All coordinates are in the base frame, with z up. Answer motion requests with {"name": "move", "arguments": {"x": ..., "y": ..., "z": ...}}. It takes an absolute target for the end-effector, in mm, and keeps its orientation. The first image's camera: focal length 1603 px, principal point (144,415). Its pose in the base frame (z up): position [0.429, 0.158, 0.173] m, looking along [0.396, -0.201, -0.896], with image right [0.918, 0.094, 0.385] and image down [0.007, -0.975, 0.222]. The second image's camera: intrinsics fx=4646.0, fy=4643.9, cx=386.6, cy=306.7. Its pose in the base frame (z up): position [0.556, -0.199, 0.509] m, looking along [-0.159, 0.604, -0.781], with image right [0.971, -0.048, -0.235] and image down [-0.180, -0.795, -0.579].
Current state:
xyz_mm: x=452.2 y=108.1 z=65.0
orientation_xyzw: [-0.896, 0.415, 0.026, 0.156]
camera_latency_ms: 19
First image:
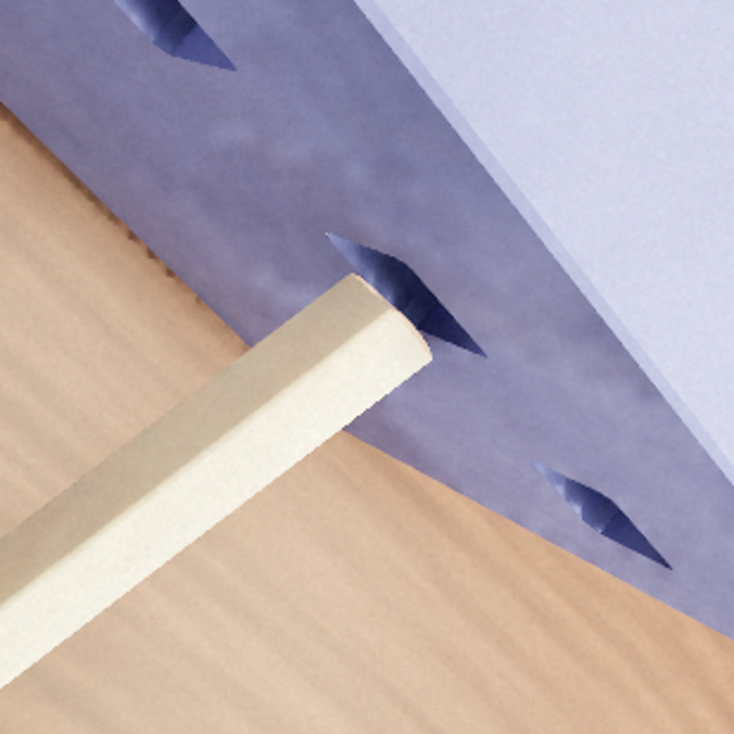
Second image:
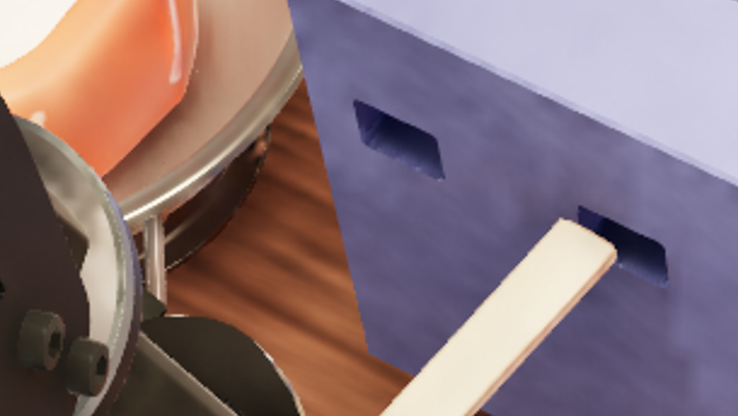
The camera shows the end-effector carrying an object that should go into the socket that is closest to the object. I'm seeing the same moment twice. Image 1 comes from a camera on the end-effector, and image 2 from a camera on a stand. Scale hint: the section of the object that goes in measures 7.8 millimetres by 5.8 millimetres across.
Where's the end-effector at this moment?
x=452.2 y=108.1 z=65.0
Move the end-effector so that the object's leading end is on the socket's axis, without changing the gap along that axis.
{"name": "move", "arguments": {"x": 453.8, "y": 106.9, "z": 60.9}}
